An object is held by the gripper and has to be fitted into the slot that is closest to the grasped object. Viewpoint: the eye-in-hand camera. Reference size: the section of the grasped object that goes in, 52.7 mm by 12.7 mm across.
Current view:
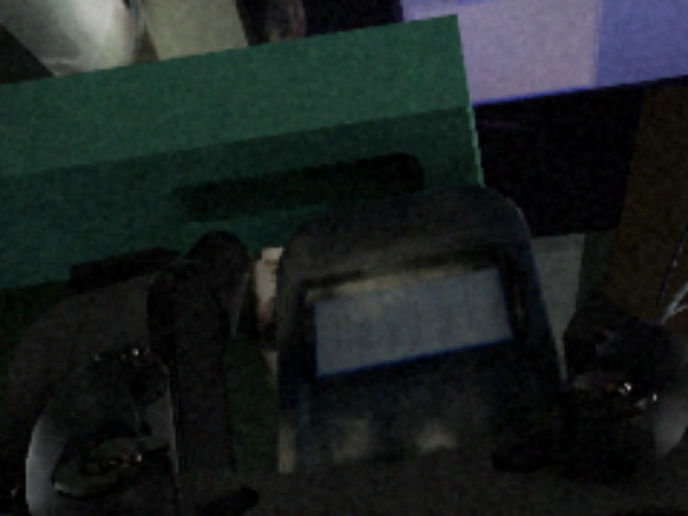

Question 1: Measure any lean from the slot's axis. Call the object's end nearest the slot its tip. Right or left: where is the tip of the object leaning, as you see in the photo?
left
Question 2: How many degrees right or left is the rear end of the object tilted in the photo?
4° right.
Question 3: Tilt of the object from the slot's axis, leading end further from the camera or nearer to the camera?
Nearer
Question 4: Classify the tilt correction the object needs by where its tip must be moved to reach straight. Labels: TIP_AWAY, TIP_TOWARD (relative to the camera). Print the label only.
TIP_AWAY
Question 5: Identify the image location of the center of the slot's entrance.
(297, 191)
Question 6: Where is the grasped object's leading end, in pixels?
(397, 204)
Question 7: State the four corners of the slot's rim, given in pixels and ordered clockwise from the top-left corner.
(159, 189), (417, 149), (428, 194), (186, 231)
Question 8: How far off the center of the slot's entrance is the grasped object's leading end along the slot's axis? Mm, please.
3.5 mm
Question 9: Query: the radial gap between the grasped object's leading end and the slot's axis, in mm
21.9
